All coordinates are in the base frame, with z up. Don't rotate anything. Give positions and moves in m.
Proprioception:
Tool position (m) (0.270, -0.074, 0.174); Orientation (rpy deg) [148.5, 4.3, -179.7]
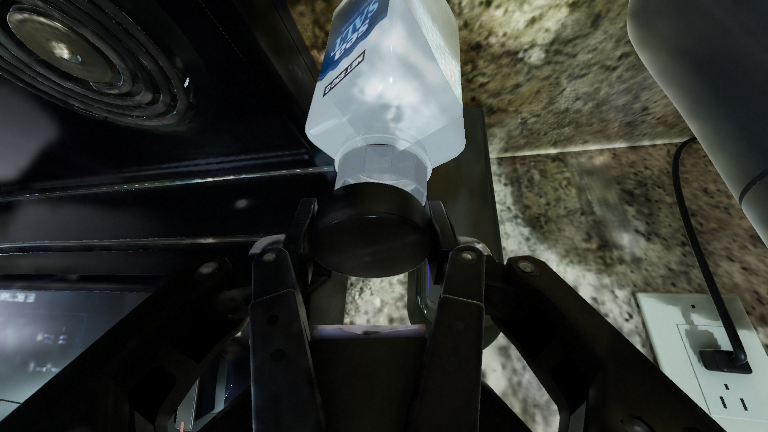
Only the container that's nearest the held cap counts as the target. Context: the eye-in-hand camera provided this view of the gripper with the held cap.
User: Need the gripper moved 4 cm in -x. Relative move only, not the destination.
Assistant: (-0.040, 0.000, 0.000)

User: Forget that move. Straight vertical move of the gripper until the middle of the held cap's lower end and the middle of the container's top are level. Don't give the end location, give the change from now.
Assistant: (0.000, 0.000, -0.015)
